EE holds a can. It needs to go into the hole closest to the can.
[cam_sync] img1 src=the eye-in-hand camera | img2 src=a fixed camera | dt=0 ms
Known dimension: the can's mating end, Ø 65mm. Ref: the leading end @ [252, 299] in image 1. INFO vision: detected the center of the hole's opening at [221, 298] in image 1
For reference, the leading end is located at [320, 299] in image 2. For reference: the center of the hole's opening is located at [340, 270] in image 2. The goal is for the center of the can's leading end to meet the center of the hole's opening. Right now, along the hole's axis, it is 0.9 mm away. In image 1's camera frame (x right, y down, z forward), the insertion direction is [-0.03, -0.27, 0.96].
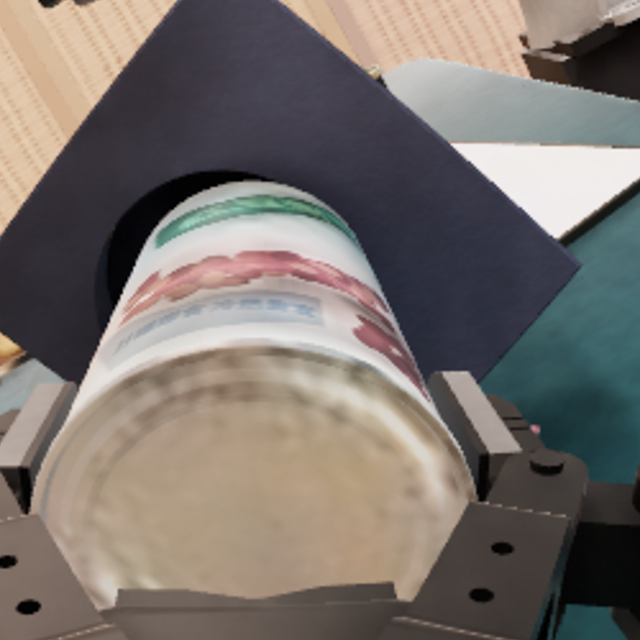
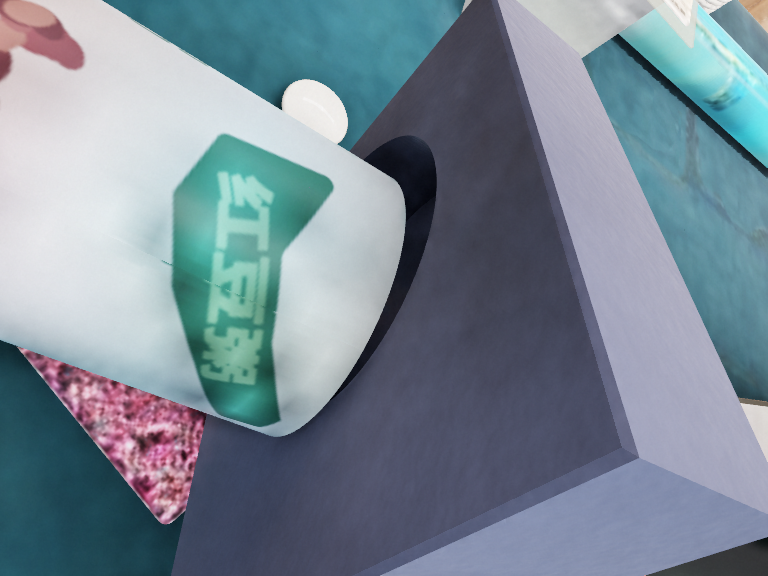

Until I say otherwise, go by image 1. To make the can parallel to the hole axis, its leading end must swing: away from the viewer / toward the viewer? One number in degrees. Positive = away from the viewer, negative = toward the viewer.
1

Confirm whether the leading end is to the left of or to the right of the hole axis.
right

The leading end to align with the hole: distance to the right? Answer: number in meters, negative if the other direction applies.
-0.0082

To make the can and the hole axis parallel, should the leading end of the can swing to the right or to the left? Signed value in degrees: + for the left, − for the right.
1
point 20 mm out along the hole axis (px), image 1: [220, 322]
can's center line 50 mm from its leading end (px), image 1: [254, 374]
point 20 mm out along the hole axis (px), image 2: [263, 232]
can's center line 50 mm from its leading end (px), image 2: [105, 198]
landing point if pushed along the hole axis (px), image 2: [324, 301]
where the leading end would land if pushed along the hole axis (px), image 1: [252, 298]

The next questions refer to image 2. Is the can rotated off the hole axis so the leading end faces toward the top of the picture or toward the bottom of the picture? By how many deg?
down, 1°
